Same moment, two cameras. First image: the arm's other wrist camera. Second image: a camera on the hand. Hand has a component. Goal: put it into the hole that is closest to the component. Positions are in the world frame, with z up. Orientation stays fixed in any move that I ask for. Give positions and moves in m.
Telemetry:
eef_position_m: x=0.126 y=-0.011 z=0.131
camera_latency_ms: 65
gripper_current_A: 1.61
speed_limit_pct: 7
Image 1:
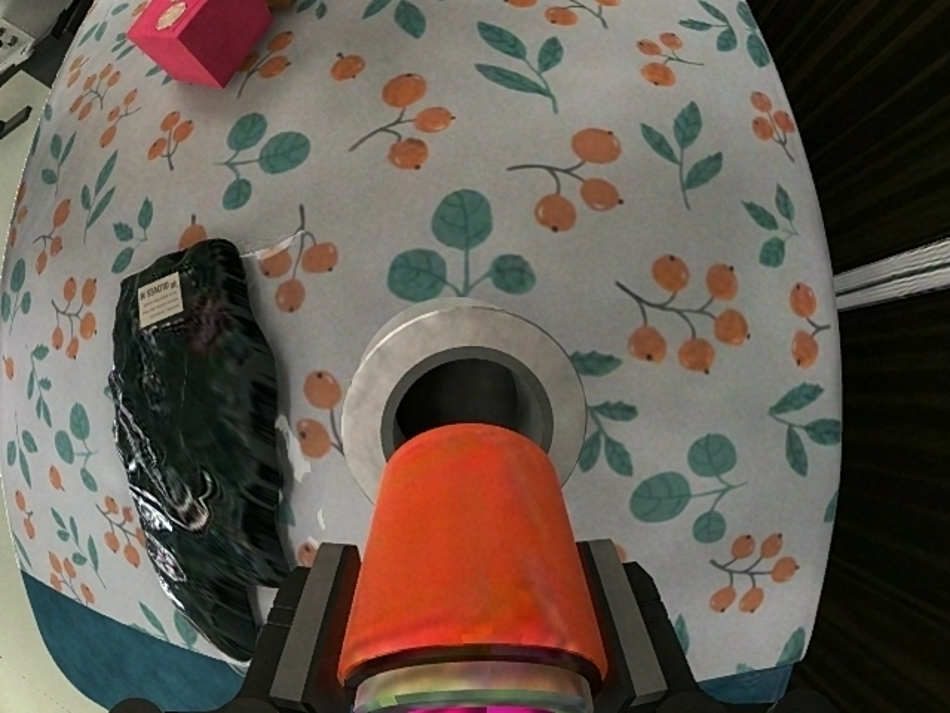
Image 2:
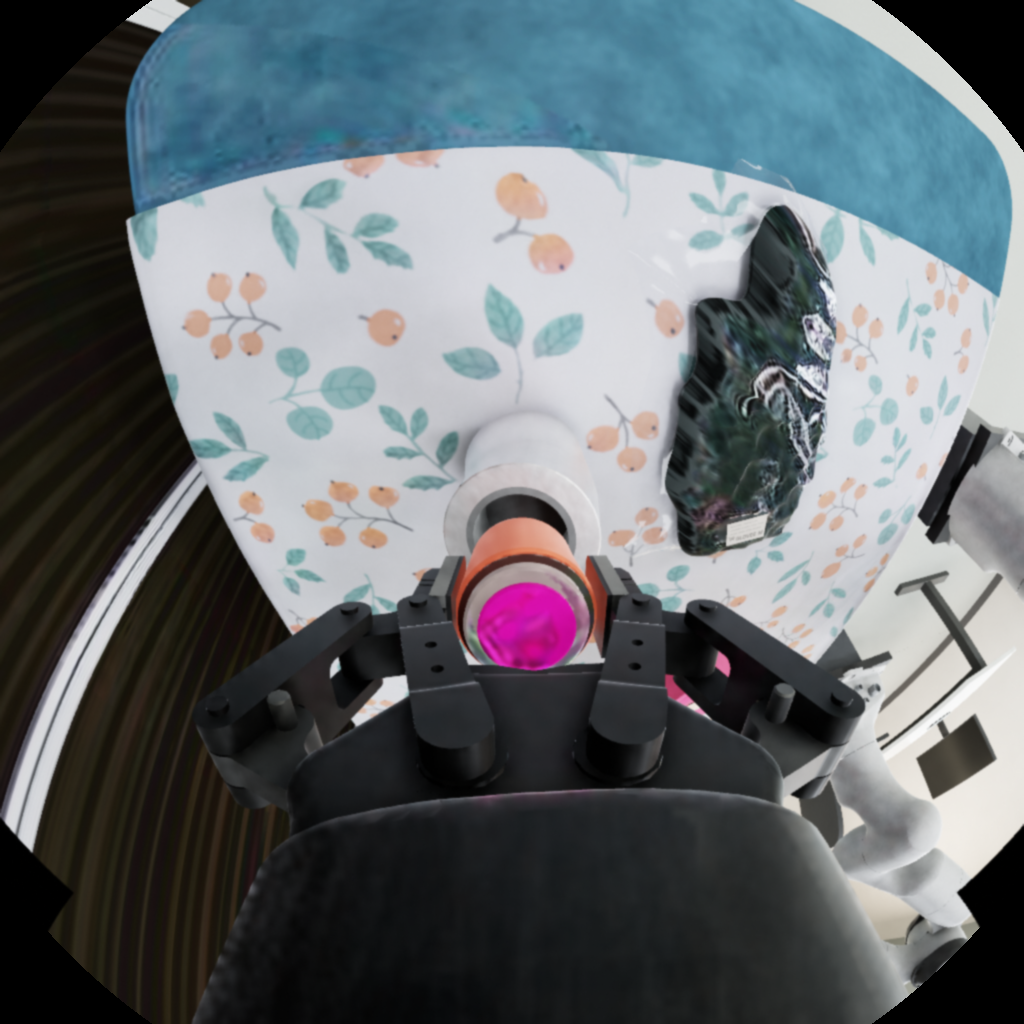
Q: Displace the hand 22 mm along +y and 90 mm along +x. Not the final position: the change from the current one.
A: x=0.090 y=0.022 z=0.000
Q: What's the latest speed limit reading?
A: 7%
